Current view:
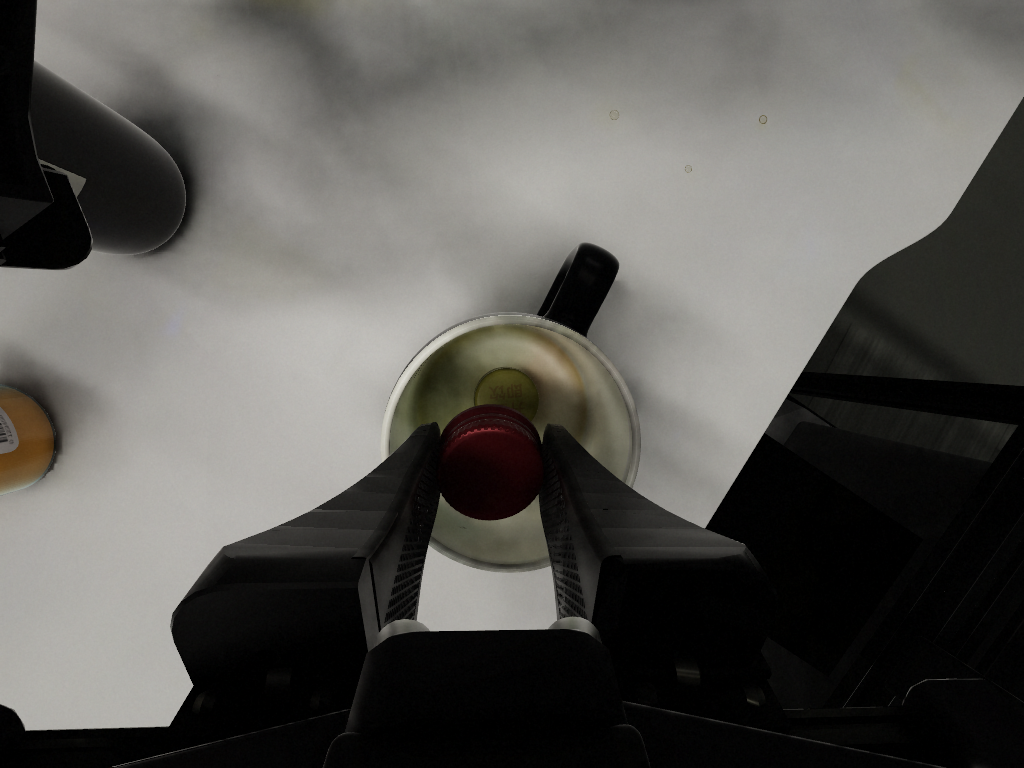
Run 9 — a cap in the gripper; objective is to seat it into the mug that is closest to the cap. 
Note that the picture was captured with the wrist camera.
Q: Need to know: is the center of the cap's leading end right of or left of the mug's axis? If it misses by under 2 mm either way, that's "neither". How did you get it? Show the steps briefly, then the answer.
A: Leading end at (490, 452), mug at (513, 447)
Gap along the axis ≈ 5.1 mm
Pushed straight in, it lands at (490, 448)
Its miss has a component of 23.2 px left
Scale that way ≈ 3.26 px/mm
Offset = 23.2 / 3.26 = 7.1 mm
So: Left
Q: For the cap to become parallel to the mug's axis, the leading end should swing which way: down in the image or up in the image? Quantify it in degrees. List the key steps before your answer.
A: Leading end at (490, 452)
10 mm back along its center line: (490, 470)
If it were straight, that would be at (490, 461)
The difference has a component of 8.7 px down in the image
At about 3.62 px/mm, that's 8.7 / 3.62 = 2.4 mm
Its tail end leans asin(2.4 / 10) = 14° that way, so its leading end points up in the image
So: 14 degrees down
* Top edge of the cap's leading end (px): (490, 404)
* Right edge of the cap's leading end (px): (541, 451)
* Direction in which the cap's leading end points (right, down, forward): [-0.06, -0.32, 0.95]
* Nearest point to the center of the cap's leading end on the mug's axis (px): (514, 451)
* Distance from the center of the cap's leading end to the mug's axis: 7.1 mm
